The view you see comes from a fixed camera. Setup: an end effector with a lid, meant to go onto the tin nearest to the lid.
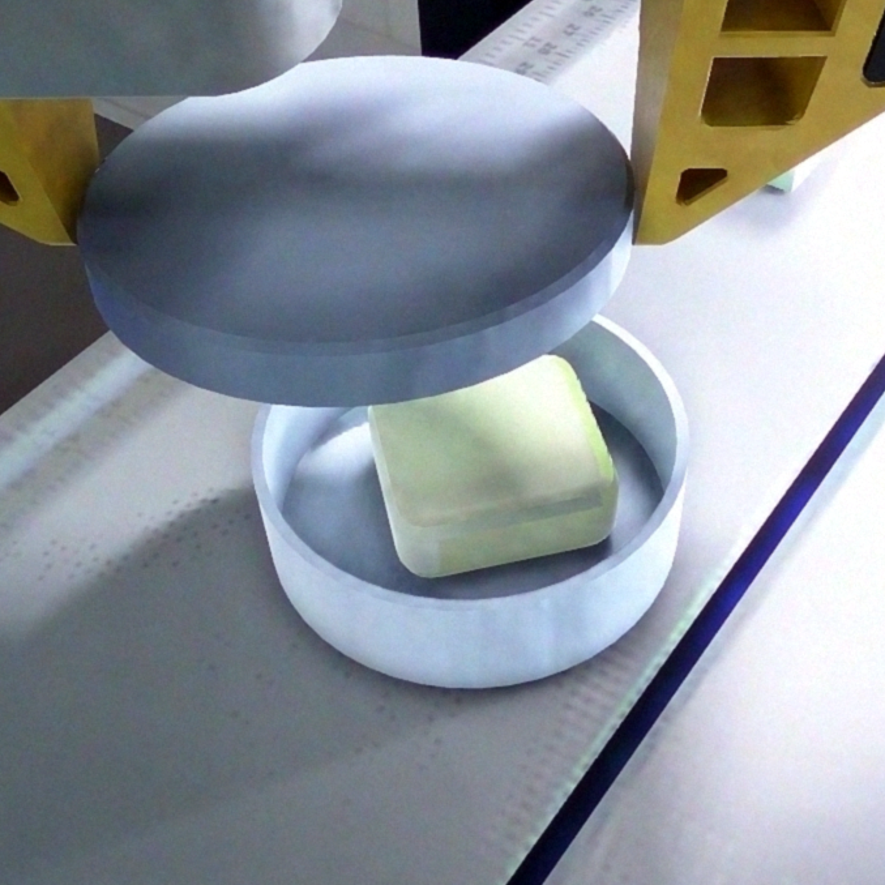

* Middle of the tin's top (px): (468, 430)
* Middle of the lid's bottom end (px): (361, 231)
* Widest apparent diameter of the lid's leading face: 543 px
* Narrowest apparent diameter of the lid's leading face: 299 px
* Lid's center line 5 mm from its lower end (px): (357, 197)
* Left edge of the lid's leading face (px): (92, 252)
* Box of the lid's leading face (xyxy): [90, 104, 629, 407]
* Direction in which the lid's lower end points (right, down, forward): [0.05, 0.74, 0.67]
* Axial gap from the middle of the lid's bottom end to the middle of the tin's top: 36.9 mm
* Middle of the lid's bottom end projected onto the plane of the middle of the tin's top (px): (386, 428)
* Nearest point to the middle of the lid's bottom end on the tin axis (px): (457, 232)
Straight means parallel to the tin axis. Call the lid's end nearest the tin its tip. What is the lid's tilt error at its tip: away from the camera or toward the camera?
The tip is off by 5.3° toward the camera.
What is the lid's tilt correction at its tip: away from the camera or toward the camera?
The tip needs 5.3° away from the camera.
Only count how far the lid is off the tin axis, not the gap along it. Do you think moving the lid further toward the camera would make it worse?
No
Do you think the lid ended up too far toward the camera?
No
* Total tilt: 5.3°
